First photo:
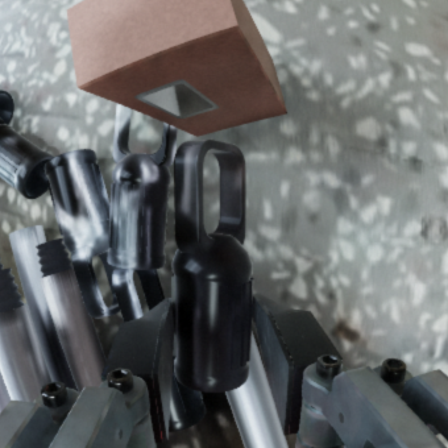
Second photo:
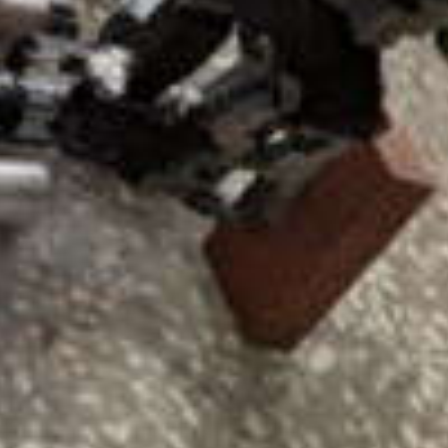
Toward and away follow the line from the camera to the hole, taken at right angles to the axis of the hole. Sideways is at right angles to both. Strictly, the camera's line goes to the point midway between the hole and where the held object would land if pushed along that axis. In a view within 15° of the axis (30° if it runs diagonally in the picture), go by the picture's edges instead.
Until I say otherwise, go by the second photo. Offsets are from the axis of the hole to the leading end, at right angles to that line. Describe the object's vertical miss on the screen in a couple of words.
Too far down
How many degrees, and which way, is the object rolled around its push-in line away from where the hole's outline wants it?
18° counterclockwise.
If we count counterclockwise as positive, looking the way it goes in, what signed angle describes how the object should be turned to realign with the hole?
-18°
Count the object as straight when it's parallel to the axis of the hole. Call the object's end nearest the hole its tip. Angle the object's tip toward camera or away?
away
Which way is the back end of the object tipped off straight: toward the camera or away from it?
The back end is tipped away from the camera.
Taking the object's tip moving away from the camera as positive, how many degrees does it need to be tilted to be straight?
11°
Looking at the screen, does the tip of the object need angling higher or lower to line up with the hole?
Higher
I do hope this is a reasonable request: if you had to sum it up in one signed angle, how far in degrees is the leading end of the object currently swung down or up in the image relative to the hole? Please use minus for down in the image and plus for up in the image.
-8°
